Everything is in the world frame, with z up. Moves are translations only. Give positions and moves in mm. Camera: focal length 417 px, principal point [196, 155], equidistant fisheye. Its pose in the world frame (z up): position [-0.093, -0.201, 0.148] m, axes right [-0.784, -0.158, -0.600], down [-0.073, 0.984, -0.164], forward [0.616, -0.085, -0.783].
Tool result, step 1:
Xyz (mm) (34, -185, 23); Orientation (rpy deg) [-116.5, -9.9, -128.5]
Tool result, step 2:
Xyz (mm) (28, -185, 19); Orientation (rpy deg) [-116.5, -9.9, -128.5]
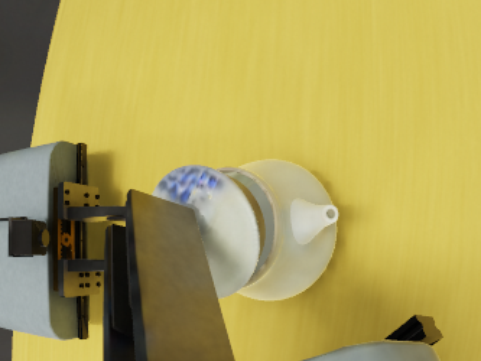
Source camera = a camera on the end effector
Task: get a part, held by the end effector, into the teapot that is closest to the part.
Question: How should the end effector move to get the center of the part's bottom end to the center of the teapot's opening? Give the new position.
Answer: (30, -184, 12)

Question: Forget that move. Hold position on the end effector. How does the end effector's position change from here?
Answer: (0, 0, 0)

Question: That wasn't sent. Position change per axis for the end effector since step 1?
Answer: (-6, 0, -4)
